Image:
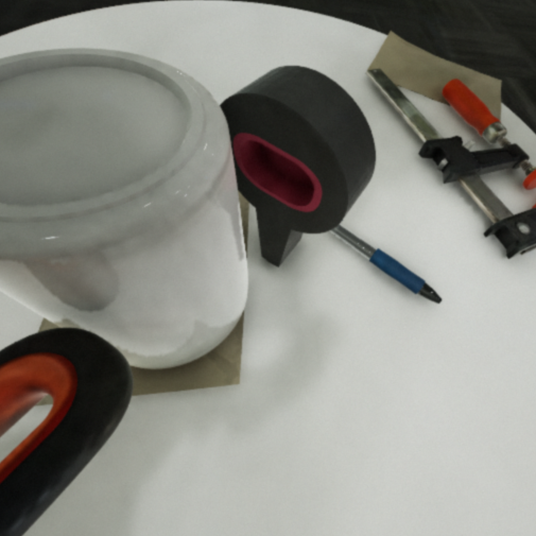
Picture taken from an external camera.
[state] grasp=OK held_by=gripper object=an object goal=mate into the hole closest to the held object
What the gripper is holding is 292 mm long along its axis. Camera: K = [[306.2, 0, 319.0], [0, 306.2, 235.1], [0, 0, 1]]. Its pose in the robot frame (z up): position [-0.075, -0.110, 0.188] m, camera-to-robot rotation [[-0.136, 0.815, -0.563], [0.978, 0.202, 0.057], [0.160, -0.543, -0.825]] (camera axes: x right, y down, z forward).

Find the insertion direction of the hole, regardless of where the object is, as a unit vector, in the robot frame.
[-0.92, 0.39, 0.00]

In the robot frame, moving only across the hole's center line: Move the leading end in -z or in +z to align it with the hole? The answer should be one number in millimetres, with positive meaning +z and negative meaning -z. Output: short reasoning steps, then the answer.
Move down in the image ≈ -1.0 mm, along [0.35, 0.82, -0.46]
Move away from the camera ≈ -1.5 mm, along [-0.18, -0.42, -0.89]
z: -1.0 × -0.46 + -1.5 × -0.89 = 1.8 mm
=> 1.8

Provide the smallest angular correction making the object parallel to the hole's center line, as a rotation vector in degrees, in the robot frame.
[0, 0, -1]

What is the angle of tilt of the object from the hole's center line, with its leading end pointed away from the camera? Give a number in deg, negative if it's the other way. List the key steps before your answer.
If it were straight, the object would be seen about 92° from end-on
It's seen about 91° from end-on
Its rear end leans 92 - 91 = 1° toward the camera, so its leading end points away from the camera
=> 1

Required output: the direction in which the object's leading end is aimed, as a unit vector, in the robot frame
[-0.93, 0.37, 0.00]

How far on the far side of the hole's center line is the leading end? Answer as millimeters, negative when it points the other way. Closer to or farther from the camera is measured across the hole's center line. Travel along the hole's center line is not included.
1.5

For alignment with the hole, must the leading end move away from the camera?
No
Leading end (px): (108, 342)
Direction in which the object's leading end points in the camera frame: [0.48, -0.69, 0.54]
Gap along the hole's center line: 87.2 mm
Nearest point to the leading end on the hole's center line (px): (105, 340)
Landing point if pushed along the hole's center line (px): (276, 178)
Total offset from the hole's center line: 1.8 mm
